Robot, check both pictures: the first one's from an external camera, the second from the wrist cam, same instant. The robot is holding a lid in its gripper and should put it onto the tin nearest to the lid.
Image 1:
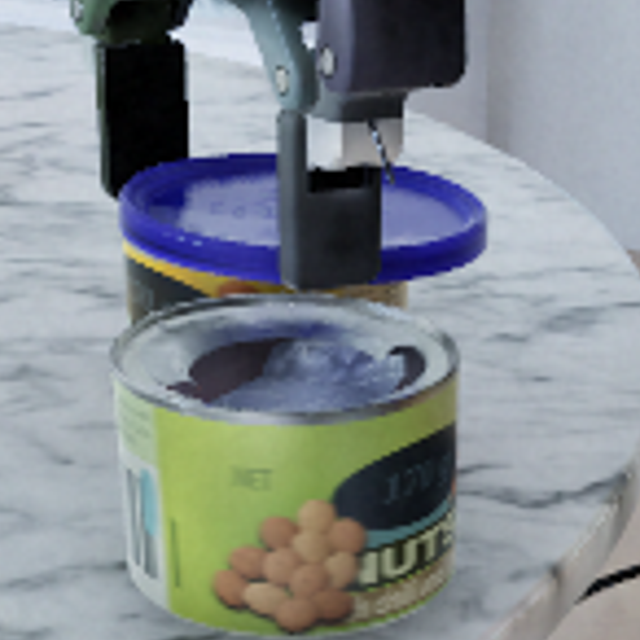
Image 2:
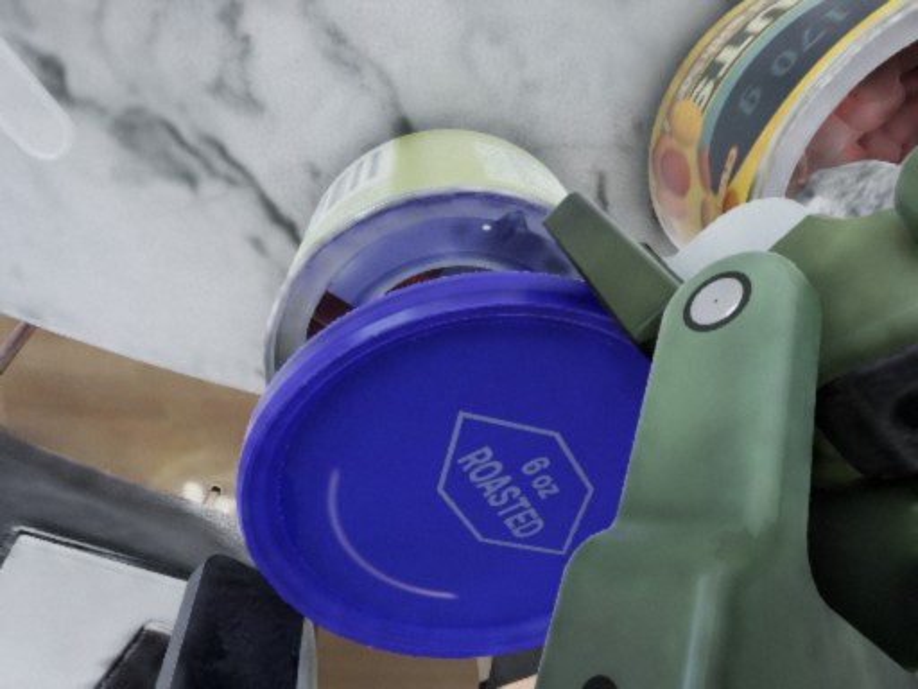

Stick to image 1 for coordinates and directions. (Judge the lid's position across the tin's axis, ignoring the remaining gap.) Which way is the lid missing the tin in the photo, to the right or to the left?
It's missing it to the right.
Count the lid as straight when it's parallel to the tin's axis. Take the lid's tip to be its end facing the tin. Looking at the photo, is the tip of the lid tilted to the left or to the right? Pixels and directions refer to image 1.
To the left.
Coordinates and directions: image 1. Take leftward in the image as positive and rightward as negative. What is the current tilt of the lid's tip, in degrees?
2°
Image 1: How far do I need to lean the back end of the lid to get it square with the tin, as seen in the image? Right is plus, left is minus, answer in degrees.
-2°
